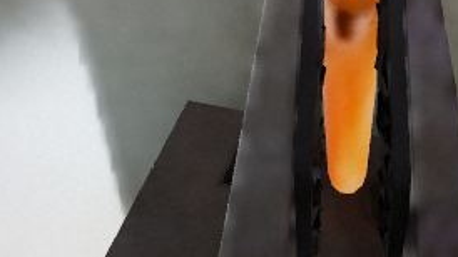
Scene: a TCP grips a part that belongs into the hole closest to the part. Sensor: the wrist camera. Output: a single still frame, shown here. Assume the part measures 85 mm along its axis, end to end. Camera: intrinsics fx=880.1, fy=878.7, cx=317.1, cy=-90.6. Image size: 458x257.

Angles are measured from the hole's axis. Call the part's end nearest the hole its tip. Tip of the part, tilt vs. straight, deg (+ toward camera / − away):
2°

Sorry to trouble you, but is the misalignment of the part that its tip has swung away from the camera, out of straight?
No

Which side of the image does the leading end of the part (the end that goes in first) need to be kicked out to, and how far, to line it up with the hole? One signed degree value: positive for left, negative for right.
-4°

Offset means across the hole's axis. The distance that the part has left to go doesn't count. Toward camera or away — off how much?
2.7 mm away from the camera.
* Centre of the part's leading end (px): (346, 182)
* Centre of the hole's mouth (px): (398, 200)
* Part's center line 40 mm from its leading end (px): (351, 22)
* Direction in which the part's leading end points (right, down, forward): [0.00, 0.82, 0.57]
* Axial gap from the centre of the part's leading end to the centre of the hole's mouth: 2.5 mm
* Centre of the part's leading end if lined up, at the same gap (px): (397, 192)
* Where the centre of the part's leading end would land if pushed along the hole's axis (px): (347, 190)
